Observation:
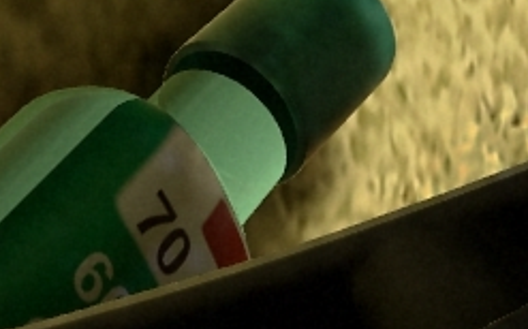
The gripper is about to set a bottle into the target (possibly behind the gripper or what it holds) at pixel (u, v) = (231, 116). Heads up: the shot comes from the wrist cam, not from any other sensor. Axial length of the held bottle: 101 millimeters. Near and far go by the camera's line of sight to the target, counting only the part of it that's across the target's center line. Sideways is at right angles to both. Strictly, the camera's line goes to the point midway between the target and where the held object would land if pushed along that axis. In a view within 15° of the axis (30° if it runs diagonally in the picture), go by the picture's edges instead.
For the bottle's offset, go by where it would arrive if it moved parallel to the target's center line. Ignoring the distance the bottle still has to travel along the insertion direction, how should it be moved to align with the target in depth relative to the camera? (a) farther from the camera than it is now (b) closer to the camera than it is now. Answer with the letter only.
a
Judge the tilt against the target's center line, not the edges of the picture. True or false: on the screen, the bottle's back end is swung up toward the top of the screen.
False
